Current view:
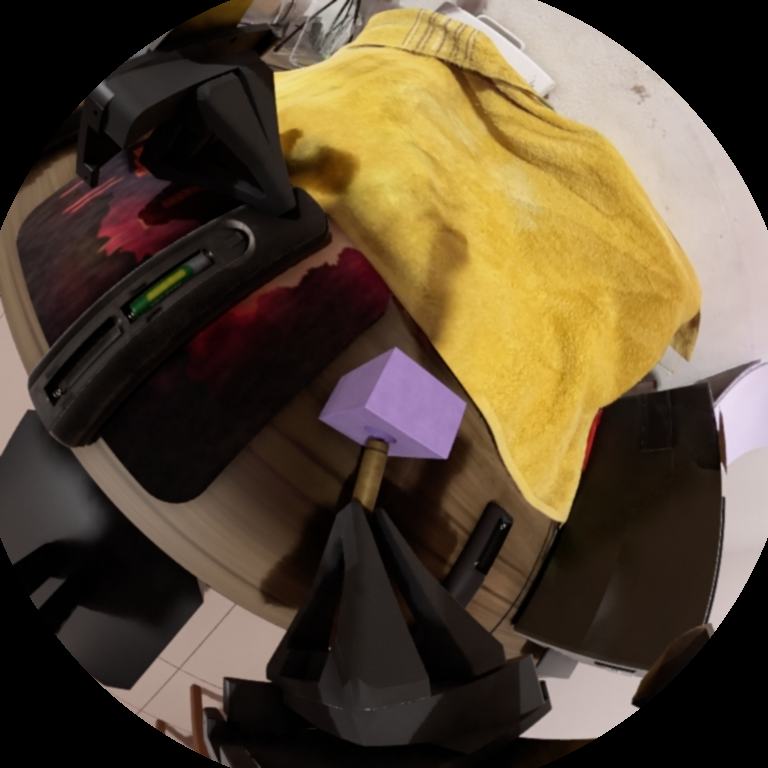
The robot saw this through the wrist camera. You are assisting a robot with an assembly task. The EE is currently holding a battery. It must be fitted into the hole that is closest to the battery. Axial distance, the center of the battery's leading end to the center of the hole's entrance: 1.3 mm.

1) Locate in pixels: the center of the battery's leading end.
(379, 440)
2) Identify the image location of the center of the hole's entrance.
(380, 434)
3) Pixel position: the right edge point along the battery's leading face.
(390, 443)
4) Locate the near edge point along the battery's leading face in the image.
(380, 438)
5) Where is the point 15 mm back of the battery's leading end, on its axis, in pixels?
(370, 472)
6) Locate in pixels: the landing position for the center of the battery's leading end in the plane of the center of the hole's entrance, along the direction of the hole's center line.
(380, 437)
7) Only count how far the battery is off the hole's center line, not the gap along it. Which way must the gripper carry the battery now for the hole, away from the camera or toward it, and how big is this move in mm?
Toward the camera, 4.9 mm.
